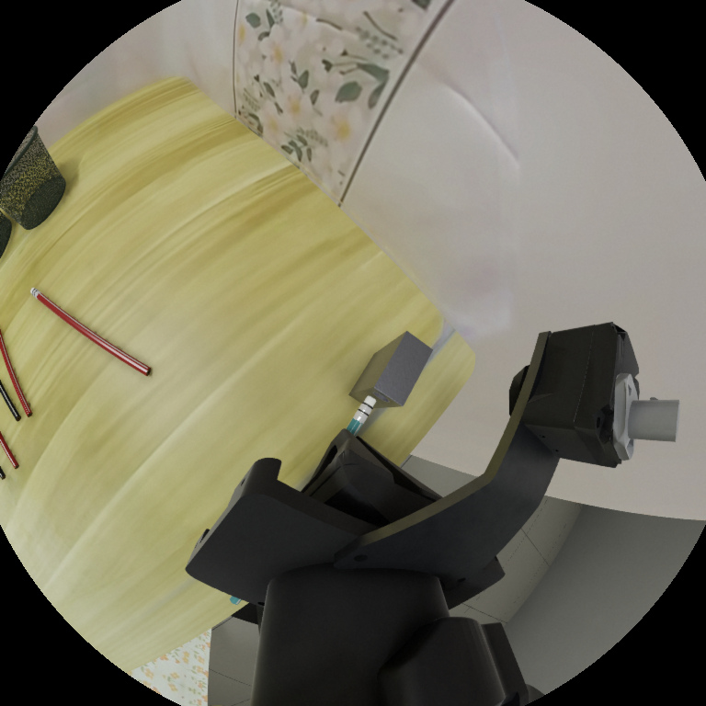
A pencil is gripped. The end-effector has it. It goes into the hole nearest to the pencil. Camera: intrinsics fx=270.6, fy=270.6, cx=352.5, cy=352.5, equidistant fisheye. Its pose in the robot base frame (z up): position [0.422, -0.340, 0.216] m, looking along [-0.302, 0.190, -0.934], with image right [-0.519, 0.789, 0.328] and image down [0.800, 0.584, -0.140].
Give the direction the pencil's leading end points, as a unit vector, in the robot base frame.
[-1.00, -0.01, 0.04]
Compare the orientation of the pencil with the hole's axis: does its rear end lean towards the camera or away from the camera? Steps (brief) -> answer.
If it were straight, the pencil would be seen about 78° from end-on
It's seen about 81° from end-on
Its rear end leans 81 - 78 = 3° away from the camera, so its leading end points towards the camera
So: Away
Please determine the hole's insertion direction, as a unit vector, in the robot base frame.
[-1.00, 0.00, 0.00]
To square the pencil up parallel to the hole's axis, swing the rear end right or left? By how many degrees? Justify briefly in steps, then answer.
Leading end at (372, 397)
50 mm back along its center line: (329, 465)
If it were straight, that would be at (330, 465)
The difference has a component of 0.8 px left
At about 1.63 px/mm, that's 0.8 / 1.63 = 0.5 mm
Its rear end leans asin(0.5 / 50) = 1° that way, so its leading end points right
So: Right, 1 deg
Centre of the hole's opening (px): (381, 397)
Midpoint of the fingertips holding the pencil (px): (345, 440)
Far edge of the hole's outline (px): (380, 398)
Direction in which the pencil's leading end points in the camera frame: [0.53, -0.81, 0.26]
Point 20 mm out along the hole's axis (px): (365, 424)
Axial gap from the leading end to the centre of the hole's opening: 3.0 mm
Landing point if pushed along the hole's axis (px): (374, 393)
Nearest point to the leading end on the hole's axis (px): (378, 401)
